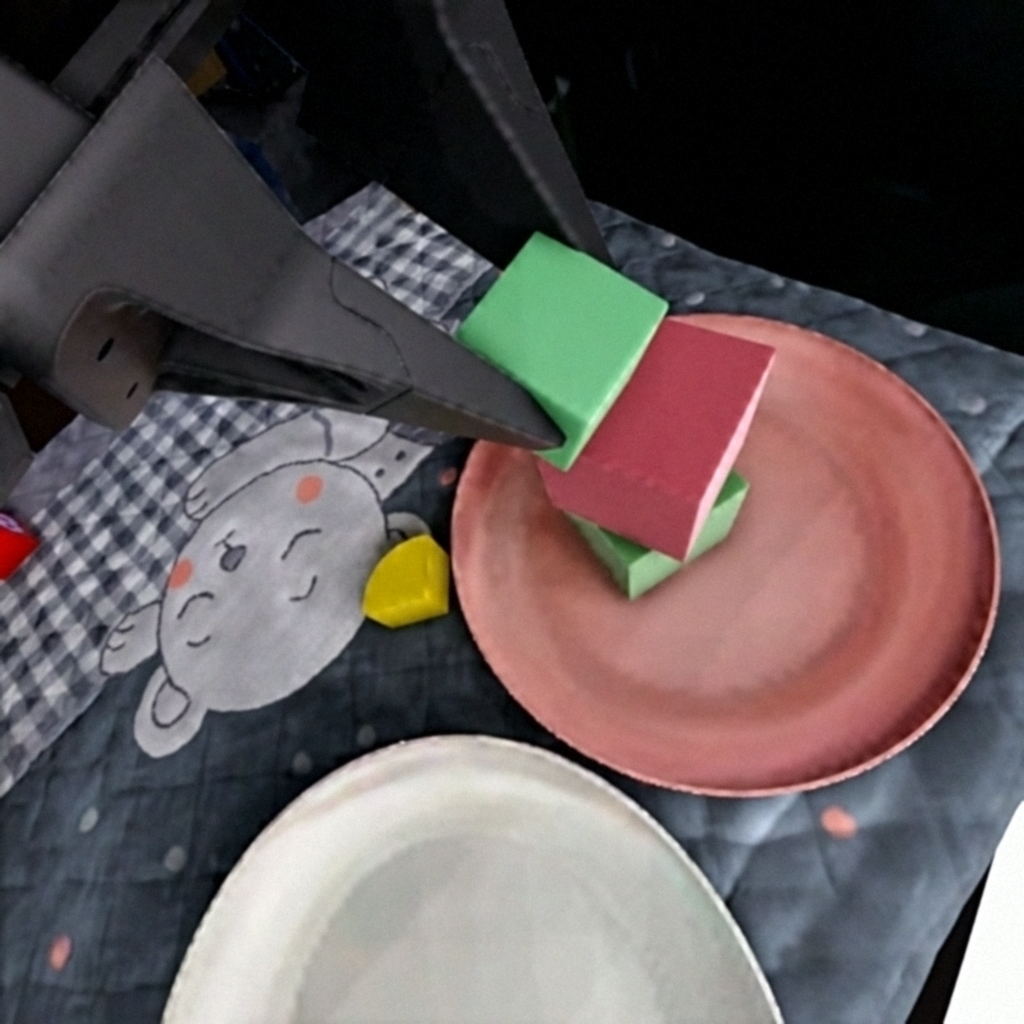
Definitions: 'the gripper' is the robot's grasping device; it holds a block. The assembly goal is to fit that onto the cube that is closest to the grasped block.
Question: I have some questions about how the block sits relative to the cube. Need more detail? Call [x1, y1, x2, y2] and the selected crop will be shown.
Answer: [180, 140, 810, 770]
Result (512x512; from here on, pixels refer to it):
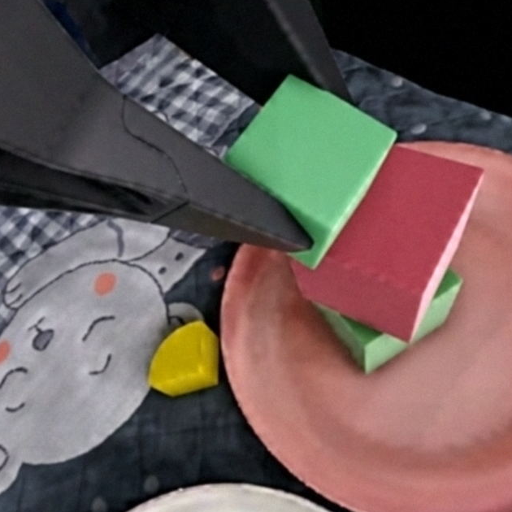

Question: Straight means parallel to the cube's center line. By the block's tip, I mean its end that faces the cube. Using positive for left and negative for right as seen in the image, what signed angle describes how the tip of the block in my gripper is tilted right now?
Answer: 14°

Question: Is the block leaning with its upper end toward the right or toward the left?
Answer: Its upper end is leaning toward the right.

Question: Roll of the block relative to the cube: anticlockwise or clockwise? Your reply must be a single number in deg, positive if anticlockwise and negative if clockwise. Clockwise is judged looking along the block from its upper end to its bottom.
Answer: -4

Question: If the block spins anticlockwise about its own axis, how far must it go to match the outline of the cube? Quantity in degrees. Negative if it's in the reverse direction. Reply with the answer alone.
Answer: 4

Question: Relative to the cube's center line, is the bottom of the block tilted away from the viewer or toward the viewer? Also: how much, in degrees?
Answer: Away, 11 degrees

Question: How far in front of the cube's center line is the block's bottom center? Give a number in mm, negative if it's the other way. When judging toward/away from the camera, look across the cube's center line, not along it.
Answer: 12

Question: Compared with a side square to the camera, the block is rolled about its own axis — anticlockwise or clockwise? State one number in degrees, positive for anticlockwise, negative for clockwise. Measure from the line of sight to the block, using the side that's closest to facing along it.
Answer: -21

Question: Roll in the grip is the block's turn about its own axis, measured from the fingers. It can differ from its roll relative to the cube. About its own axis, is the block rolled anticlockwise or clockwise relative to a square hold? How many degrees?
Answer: Clockwise, 10 degrees
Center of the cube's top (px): (381, 203)
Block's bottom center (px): (297, 204)
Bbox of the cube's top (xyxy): [280, 130, 486, 294]
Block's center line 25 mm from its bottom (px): (309, 155)
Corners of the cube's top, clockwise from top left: (346, 130), (486, 167), (423, 294), (280, 237)
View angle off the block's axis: 27 degrees
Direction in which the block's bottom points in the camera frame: [-0.04, 0.23, 0.97]
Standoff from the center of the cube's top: 21 mm
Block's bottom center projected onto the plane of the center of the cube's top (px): (307, 242)
